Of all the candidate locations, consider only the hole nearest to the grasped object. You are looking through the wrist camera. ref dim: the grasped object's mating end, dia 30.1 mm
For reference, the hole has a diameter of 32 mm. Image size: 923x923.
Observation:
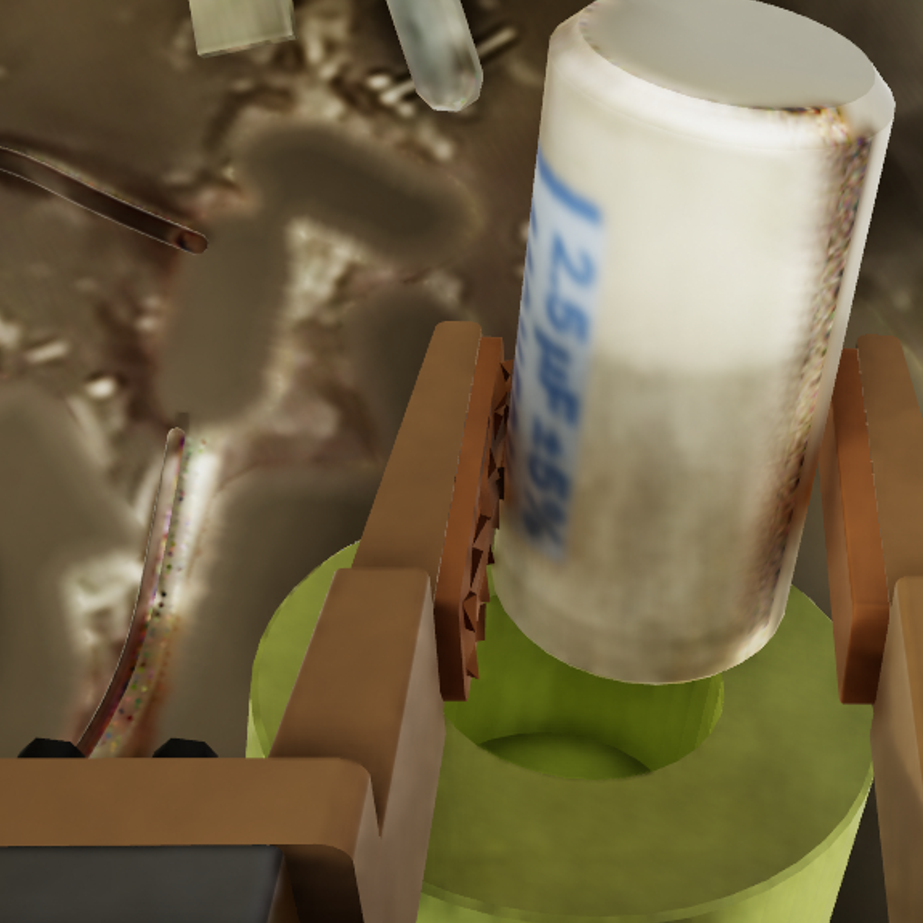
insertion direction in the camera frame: [-0.22, 0.87, 0.43]
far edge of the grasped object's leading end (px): (655, 495)
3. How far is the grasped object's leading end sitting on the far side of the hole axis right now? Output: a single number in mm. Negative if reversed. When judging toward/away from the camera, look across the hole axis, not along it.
-6
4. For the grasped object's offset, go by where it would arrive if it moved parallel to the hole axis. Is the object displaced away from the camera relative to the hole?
No
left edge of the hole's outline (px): (433, 649)
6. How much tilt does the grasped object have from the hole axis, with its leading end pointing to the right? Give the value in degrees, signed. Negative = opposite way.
1
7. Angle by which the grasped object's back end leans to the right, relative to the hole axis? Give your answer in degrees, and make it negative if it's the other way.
-1
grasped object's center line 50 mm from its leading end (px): (724, 142)
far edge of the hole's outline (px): (598, 587)
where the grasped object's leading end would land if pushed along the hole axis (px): (613, 715)
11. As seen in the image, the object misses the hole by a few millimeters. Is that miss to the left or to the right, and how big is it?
To the right, 4 mm
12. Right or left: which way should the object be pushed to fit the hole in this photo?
It should be pushed to the left.
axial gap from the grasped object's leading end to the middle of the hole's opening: 17 mm
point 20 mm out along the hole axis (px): (608, 525)
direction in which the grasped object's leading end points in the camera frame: [-0.21, 0.84, 0.50]
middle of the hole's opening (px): (580, 674)
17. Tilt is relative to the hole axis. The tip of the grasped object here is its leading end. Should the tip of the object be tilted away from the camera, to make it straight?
No
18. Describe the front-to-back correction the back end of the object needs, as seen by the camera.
Leaning away from the camera
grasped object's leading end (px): (639, 584)
